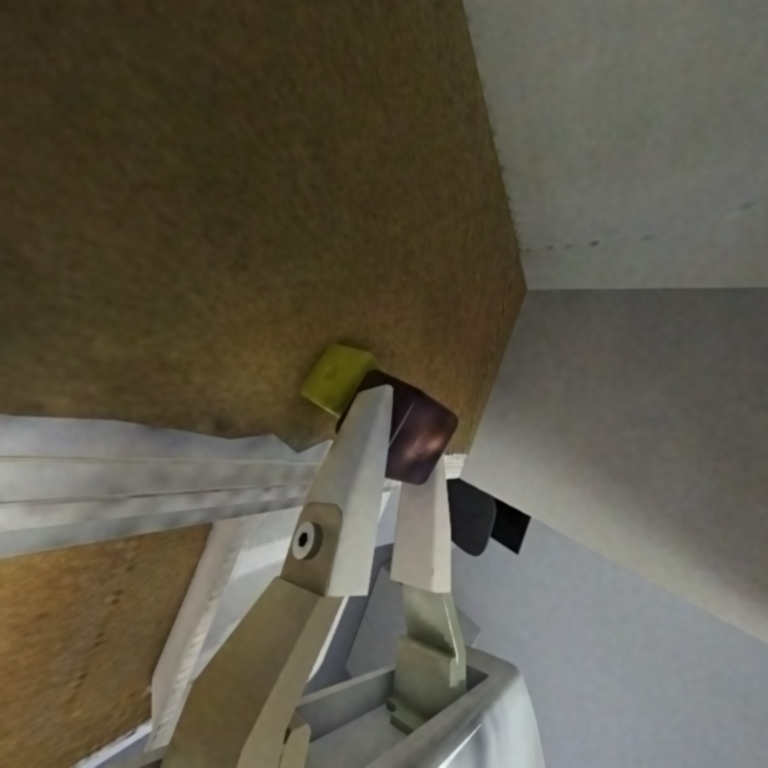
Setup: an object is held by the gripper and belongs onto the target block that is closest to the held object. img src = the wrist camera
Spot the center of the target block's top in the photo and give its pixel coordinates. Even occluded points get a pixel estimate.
(371, 396)
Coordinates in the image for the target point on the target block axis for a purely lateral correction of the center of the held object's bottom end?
(381, 399)
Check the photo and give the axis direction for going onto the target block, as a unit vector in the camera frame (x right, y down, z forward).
[-0.72, -0.24, 0.65]
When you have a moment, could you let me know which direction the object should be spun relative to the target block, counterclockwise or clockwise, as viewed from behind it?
Clockwise
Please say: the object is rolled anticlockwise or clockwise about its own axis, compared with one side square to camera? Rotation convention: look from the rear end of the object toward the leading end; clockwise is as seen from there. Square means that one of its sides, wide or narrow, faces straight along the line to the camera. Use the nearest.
anticlockwise
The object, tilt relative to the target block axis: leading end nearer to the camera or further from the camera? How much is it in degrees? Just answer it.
further, 9.3 degrees
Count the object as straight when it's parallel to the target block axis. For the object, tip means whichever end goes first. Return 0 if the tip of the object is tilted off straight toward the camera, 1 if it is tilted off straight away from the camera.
1
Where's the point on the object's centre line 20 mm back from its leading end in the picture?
(398, 427)
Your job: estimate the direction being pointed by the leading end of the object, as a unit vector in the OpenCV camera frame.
[-0.56, -0.30, 0.77]
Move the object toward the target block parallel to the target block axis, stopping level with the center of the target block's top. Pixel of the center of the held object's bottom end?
(365, 405)
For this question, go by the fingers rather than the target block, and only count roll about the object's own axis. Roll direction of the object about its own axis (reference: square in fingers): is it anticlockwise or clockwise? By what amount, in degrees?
anticlockwise, 7.8 degrees
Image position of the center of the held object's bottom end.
(374, 410)
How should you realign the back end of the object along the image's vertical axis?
Tilt it up
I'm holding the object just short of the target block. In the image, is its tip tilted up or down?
Up
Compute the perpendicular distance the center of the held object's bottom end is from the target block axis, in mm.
6.2 mm
